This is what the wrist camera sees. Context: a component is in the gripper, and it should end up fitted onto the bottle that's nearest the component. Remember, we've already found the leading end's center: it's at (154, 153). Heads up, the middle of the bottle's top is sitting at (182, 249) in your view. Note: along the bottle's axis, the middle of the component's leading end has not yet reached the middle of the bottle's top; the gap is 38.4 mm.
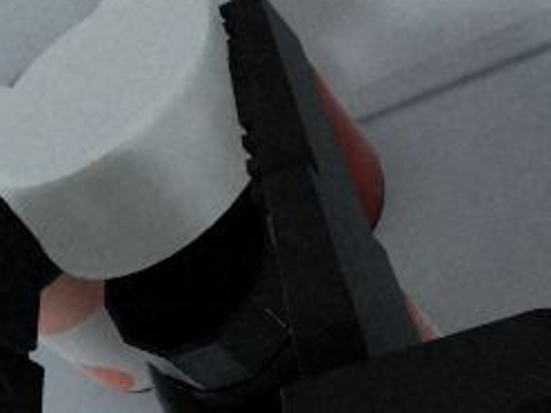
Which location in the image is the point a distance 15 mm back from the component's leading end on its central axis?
(106, 92)
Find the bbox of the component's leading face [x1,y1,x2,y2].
[42, 56, 274, 278]
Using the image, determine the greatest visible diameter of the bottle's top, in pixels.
206 px
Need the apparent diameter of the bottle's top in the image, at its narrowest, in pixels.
153 px
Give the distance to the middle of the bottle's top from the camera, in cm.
18.0 cm
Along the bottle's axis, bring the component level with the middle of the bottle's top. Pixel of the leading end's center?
(259, 256)
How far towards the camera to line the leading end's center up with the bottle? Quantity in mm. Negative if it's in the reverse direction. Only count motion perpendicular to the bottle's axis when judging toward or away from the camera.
-16.3
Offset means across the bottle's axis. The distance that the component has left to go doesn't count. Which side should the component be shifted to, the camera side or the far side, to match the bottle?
The far side, 16.3 mm.
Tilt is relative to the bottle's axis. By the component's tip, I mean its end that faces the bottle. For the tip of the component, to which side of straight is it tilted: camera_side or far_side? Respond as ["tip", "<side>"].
["tip", "camera_side"]
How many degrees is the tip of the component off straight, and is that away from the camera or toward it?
10°, toward the camera
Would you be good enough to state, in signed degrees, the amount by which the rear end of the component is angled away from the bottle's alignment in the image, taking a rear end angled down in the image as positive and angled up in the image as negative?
-7°
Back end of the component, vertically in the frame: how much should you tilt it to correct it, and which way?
7°, down
